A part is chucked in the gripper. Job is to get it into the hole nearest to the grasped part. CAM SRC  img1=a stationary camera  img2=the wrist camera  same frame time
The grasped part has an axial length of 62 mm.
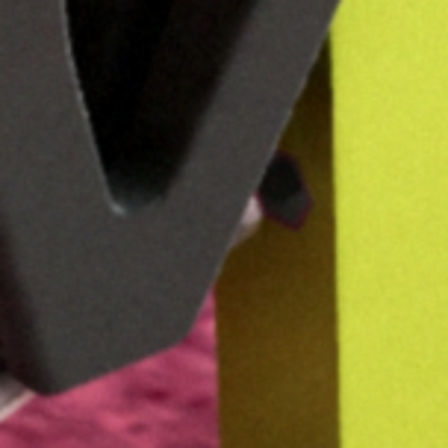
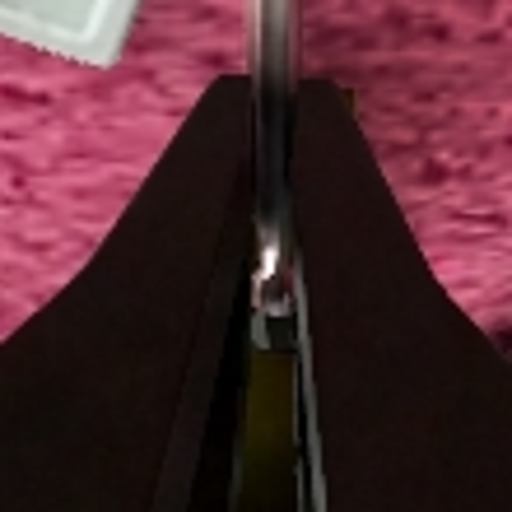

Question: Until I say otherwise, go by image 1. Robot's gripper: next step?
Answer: Tilt the part's rear end 7.9° toward the top of the picture and 12.3° nearer to the camera, pivoting on its leading end. Then slide it straight in.
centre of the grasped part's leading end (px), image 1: [246, 200]
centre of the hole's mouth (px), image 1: [279, 186]
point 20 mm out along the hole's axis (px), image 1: [83, 291]
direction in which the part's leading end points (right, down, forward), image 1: [0.76, -0.55, 0.35]
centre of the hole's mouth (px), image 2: [277, 326]
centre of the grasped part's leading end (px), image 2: [275, 306]
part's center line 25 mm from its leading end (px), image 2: [273, 58]
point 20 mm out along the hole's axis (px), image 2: [255, 174]
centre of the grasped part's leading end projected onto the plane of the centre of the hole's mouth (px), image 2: [278, 328]
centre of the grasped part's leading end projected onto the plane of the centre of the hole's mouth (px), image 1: [278, 183]
